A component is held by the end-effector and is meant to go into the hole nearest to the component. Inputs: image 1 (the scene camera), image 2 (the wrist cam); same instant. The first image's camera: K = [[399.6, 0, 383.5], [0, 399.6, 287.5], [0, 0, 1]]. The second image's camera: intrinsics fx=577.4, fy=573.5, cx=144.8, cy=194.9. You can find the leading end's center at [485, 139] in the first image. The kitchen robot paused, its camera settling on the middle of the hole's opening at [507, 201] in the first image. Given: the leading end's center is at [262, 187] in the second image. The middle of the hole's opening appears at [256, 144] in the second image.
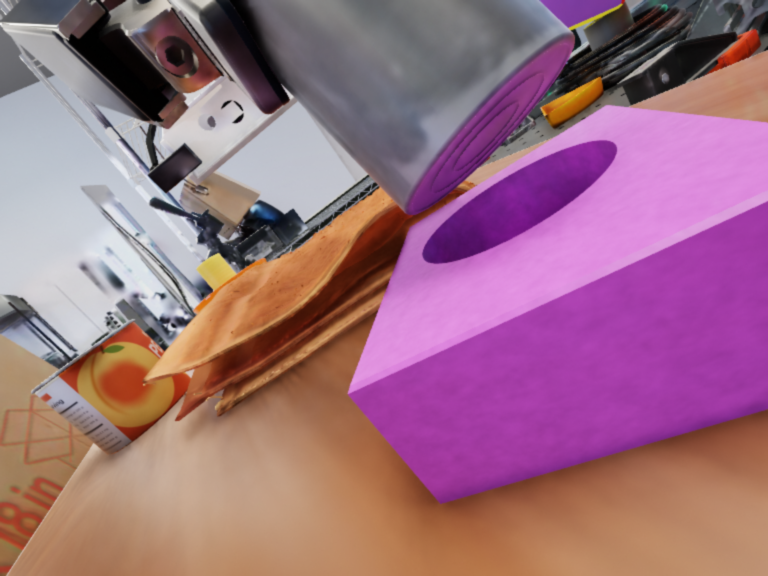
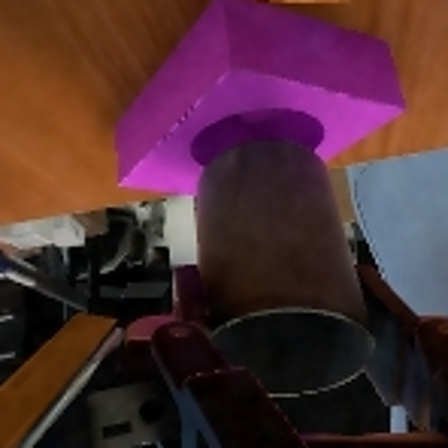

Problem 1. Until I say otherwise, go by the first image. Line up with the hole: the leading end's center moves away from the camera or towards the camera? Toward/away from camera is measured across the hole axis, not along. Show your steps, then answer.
The first image: leading end at [485, 139], hole at [507, 201]
The second image: leading end at [262, 187], hole at [256, 144]
Let g be the gap along the axis, d the offset away from the first image's camera, and s the offset to the right in the first image
s ≈ 2.4 mm
In the first image it looks 12.9 mm out along the axis: 0.96 g + 0.26 d = 12.9
In the second image it looks 14.6 mm out along the axis: 0.89 g - 0.37 d + 0.28 s = 14.6
Solving: g = 14.3 mm, d = -3.2 mm
Answer: Away
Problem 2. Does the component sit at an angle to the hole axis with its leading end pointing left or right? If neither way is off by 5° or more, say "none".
Right
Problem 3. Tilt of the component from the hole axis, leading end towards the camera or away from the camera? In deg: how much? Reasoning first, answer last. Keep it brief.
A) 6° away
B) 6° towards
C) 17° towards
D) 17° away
If it were straight, the component would be seen about 83° from end-on
It's seen about 100° from end-on
Its rear end leans 100 - 83 = 17° away from the camera, so its leading end points towards the camera
Answer: C
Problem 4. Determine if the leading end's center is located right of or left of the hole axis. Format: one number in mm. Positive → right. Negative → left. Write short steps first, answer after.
Leading end at [485, 139], hole at [507, 201]
Gap along the axis ≈ 14.3 mm
Pushed straight in, it lands at [519, 199]
Its miss has a component of 11.8 px right
Scale that way ≈ 5.02 px/mm
Offset = 11.8 / 5.02 = 2.4 mm
Answer: +2.4
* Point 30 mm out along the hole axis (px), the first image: [434, 75]
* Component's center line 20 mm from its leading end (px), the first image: [417, 70]
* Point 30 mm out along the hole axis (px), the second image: [268, 228]
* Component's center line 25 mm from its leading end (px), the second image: [270, 246]
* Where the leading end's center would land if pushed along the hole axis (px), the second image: [256, 149]
